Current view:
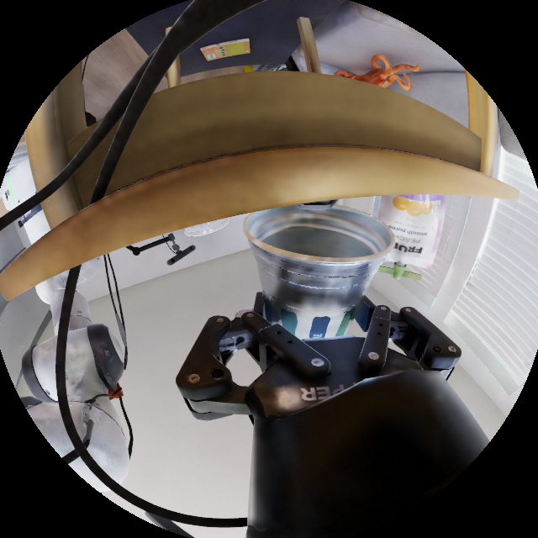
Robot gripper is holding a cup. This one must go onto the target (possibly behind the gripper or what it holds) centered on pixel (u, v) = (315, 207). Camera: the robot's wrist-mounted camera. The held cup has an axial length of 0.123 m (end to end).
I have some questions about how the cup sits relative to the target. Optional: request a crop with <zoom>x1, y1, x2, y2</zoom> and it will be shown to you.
<zoom>190, 70, 470, 350</zoom>
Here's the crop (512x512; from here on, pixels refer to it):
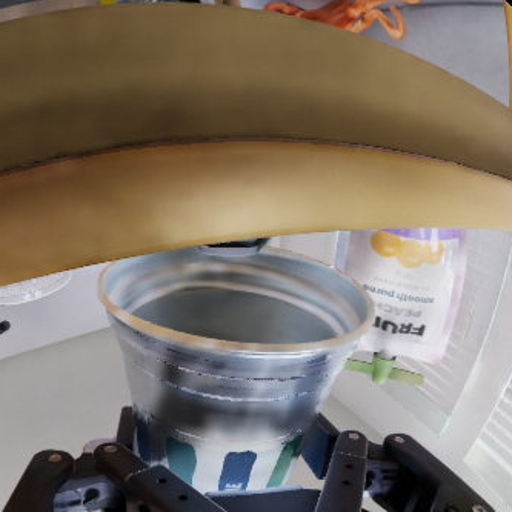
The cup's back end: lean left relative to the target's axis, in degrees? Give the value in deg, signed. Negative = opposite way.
5.0
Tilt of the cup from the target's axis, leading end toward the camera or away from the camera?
away
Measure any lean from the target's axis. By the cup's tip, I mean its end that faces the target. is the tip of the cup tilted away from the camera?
yes
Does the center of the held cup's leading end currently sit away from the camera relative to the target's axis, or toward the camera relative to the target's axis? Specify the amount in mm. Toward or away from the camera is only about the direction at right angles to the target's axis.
toward, 1.9 mm
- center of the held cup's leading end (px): (237, 274)
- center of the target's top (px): (229, 252)
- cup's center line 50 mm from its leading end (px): (225, 389)
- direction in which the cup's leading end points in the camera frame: [-0.03, -0.83, -0.56]
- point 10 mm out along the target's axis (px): (230, 279)
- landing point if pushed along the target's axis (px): (237, 254)
